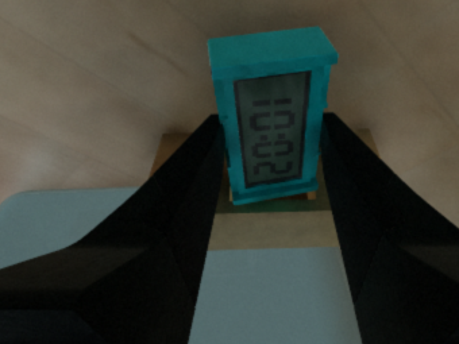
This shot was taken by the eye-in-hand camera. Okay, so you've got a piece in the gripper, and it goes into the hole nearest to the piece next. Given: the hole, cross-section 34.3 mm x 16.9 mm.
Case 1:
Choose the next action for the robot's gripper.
Roll the piece 10° clockwise, as seen from its rear end. Shift the piece 0.9 mm away from the camera. Then push it straight in.
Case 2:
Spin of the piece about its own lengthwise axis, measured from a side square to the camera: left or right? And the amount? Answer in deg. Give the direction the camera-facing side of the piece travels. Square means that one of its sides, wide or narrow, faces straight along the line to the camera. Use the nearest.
Right, 11°
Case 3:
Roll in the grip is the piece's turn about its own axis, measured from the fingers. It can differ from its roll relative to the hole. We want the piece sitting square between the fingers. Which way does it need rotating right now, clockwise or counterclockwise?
It needs rotating clockwise, by 12°.
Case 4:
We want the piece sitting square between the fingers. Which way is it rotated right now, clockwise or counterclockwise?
Right now it's rotated counterclockwise, by 12°.
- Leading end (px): (272, 181)
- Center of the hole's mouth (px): (272, 182)
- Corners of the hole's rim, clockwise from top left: (231, 167), (310, 165), (316, 199), (229, 201)
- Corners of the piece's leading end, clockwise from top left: (229, 173), (306, 159), (318, 190), (233, 206)
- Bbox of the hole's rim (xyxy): [229, 165, 316, 201]
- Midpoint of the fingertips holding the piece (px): (272, 126)
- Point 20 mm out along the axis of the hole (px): (272, 149)
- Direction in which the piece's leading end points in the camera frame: [0.02, 0.73, 0.68]
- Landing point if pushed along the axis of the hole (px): (272, 184)
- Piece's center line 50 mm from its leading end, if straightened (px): (273, 79)
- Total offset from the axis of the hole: 0.9 mm
